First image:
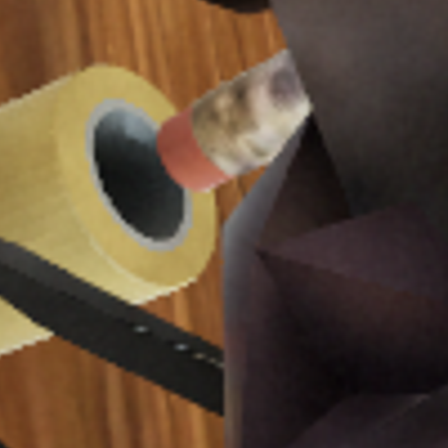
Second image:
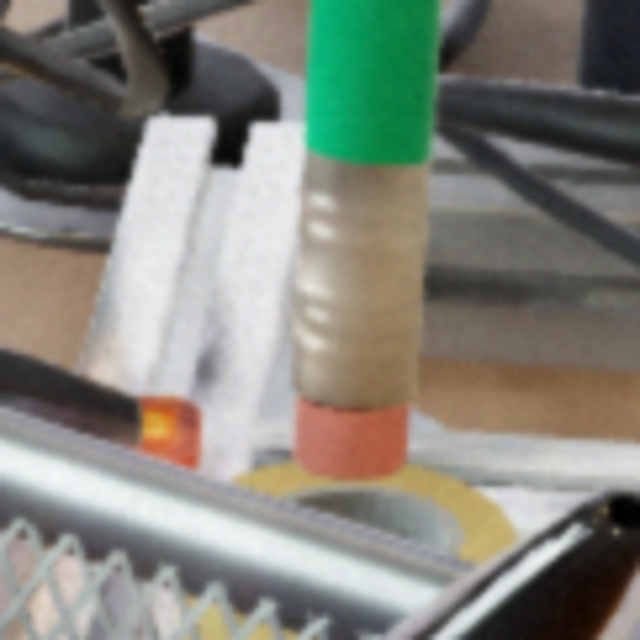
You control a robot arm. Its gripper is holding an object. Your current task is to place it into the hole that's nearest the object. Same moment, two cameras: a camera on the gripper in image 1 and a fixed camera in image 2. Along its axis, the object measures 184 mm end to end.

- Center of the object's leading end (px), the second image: (348, 467)
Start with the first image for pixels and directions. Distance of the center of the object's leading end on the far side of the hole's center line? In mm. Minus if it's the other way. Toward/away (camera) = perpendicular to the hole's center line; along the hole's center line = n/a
0
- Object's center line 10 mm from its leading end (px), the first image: (244, 123)
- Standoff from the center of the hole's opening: 6 mm
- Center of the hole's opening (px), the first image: (139, 174)
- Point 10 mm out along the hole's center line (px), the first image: (206, 146)
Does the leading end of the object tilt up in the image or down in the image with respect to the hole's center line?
Down
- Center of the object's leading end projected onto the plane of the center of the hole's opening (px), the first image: (140, 175)
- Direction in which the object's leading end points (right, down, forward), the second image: [-0.04, 0.89, 0.46]
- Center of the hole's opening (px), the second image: (347, 537)
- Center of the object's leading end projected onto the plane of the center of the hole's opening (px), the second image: (347, 538)
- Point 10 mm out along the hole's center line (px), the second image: (350, 421)
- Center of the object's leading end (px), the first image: (181, 158)
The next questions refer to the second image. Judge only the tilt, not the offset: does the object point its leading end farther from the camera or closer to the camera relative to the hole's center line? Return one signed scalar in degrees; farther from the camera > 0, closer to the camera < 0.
-5
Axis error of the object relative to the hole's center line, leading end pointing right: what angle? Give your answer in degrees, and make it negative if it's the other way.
-2
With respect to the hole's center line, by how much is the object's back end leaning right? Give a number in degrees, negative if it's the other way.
2
